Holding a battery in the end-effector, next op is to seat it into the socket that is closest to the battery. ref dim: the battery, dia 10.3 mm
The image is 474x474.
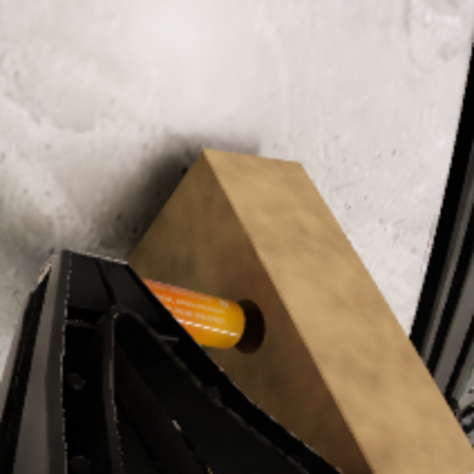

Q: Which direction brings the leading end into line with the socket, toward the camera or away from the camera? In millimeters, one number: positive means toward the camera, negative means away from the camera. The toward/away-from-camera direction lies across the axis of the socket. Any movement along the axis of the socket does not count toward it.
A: +1.5
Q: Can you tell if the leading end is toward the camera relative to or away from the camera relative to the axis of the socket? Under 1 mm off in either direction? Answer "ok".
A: away
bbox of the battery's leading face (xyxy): [214, 301, 247, 349]
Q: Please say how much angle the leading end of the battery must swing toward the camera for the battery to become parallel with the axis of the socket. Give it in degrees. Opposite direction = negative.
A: +2
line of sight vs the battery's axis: 49°
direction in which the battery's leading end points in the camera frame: [0.74, 0.27, 0.61]
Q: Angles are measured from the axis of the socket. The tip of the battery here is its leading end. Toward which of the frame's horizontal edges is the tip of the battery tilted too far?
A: Toward the bottom edge
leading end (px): (230, 325)
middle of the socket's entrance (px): (246, 326)
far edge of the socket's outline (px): (228, 328)
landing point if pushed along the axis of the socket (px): (241, 324)
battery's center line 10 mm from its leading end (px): (193, 317)
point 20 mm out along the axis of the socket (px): (169, 332)
